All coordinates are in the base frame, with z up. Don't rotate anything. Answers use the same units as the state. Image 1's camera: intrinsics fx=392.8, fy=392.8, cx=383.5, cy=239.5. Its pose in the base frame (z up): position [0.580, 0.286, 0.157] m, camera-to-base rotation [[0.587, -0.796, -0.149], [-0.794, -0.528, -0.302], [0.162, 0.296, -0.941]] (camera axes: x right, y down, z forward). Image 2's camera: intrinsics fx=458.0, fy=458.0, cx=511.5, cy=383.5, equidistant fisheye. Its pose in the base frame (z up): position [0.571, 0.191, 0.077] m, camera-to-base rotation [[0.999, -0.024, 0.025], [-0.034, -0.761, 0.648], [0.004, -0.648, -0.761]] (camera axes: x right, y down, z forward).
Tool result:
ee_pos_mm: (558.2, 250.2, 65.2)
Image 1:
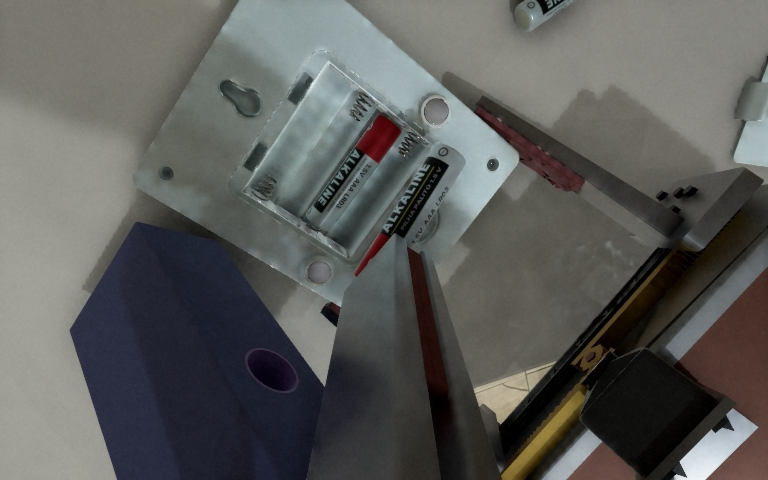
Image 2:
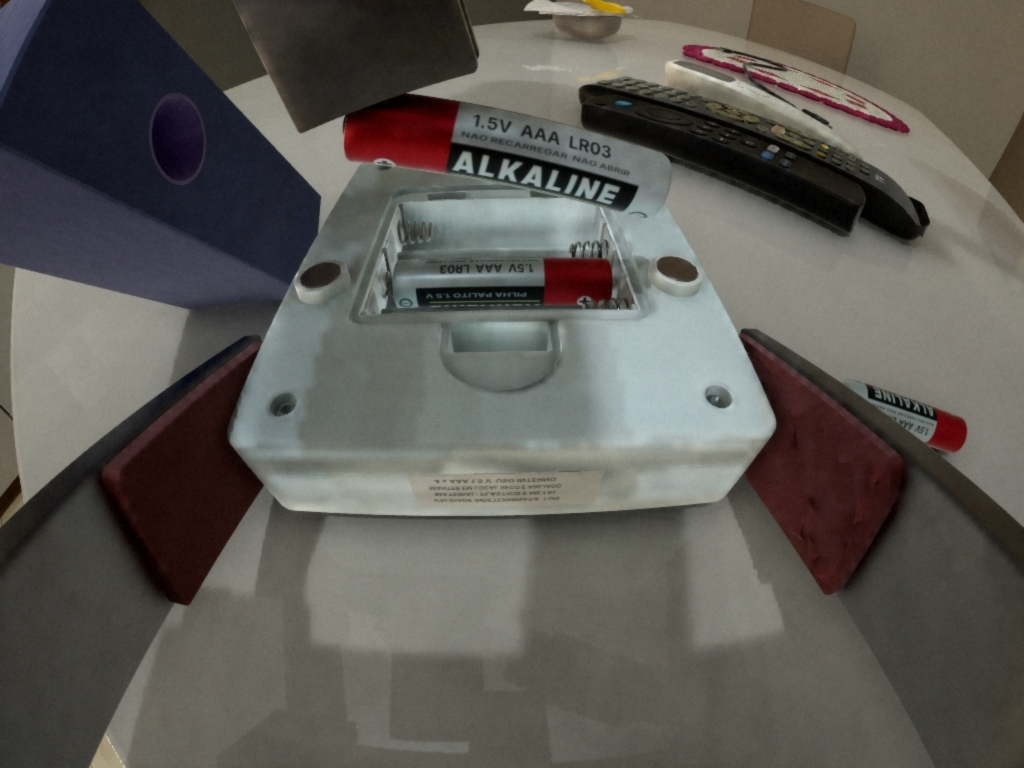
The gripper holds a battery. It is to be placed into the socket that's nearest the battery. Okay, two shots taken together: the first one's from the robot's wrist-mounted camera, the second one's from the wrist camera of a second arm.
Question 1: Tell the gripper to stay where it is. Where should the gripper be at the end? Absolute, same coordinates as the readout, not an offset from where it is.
(558.2, 250.2, 65.2)
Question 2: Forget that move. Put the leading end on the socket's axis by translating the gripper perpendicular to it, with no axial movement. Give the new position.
(558.2, 258.4, 66.8)
